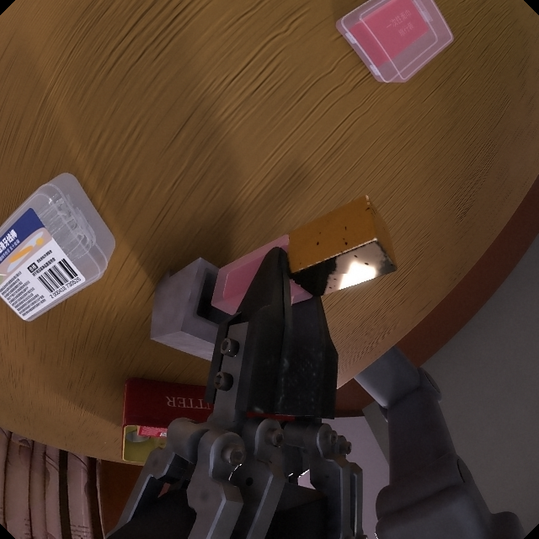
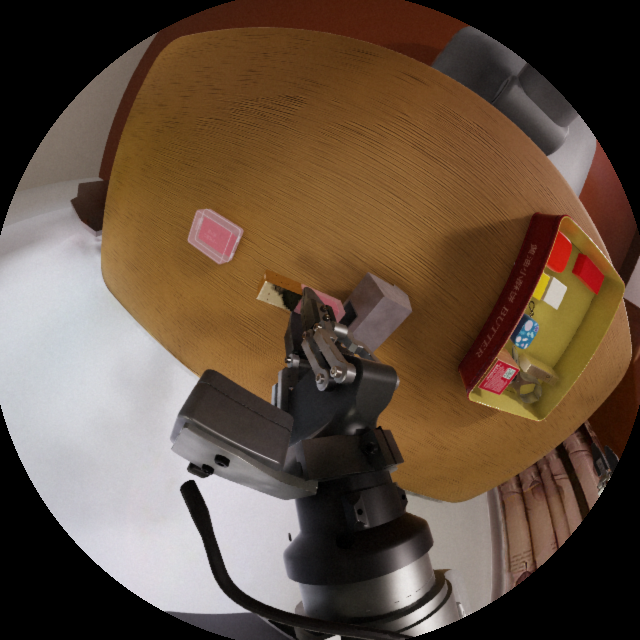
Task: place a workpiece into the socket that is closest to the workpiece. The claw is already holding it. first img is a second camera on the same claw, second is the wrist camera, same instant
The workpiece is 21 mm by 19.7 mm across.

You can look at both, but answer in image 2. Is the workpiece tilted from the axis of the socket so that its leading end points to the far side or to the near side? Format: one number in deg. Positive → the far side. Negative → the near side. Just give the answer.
-1
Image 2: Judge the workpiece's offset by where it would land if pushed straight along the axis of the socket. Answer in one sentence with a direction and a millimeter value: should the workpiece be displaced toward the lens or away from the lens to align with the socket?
It should be displaced 1.5 mm toward the lens.
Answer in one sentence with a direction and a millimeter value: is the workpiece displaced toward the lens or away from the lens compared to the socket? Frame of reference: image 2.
It is displaced 1.5 mm away from the lens.
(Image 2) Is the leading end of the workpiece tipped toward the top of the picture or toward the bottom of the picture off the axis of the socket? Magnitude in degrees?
Down, 1°
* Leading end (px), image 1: [229, 294]
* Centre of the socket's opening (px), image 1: [219, 301]
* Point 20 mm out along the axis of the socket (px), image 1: [244, 292]
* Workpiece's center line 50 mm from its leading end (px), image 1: [310, 261]
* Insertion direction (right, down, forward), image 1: [-0.72, 0.31, 0.62]
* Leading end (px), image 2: [337, 313]
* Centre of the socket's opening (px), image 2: [346, 316]
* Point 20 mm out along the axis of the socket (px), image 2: [329, 310]
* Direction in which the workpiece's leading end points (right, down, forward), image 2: [0.84, 0.31, 0.45]
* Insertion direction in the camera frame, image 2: [0.84, 0.30, 0.46]
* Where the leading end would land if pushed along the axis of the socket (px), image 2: [345, 316]
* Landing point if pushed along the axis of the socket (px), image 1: [218, 298]
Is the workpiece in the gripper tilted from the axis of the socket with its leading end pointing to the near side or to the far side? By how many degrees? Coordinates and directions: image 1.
Near side, 1°
